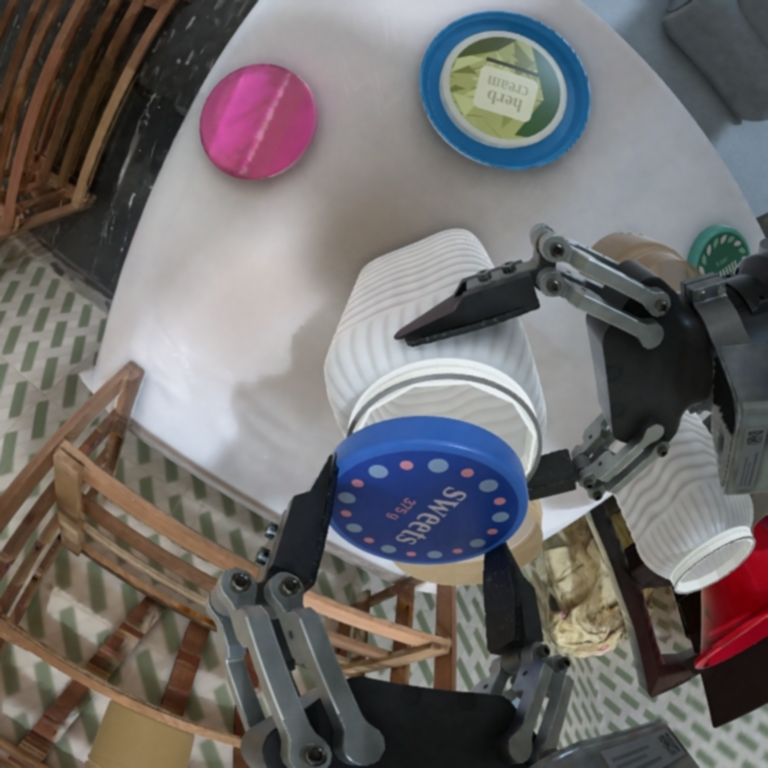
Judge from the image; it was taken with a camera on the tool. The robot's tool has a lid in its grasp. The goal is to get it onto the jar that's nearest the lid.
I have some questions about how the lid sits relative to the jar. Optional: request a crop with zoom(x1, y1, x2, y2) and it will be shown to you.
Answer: zoom(270, 230, 650, 610)
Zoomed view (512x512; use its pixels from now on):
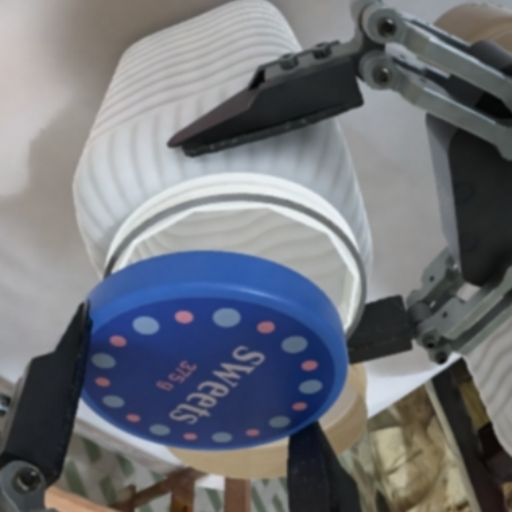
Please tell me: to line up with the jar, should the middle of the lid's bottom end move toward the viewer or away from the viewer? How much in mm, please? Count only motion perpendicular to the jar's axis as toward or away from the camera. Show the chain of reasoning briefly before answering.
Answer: Leading end at [207, 354], jar at [234, 310]
Gap along the axis ≈ 7.6 mm
Pushed straight on, it lands at [208, 337]
Its miss has a component of 26.2 px away from the viewer
Scale that way ≈ 2.13 px/mm
Offset = 26.2 / 2.13 = 12.3 mm
Answer: toward, 12.3 mm
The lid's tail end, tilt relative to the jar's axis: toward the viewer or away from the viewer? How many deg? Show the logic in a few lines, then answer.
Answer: If it were straight, the lid would be seen about 49° from end-on
It's seen about 51° from end-on
Its tail end leans 51 - 49 = 2° away from the viewer, so its leading end points toward the viewer
Answer: away, 2°
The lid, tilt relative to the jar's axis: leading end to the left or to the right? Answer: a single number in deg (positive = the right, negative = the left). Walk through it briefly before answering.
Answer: Leading end at [207, 354]
10 mm back along its center line: [206, 379]
If it were straight, that would be at [207, 378]
The difference has a component of 1.0 px to the left
At about 3.24 px/mm, that's 1.0 / 3.24 = 0.3 mm
Its tail end leans asin(0.3 / 10) = 2° that way, so its leading end points to the right
Answer: 2
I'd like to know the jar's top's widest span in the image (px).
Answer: 267 px
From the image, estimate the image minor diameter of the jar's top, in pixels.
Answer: 195 px
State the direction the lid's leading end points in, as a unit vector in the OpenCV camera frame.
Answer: [0.11, -0.58, 0.81]
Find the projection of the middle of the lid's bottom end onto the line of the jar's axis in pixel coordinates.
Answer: [235, 327]
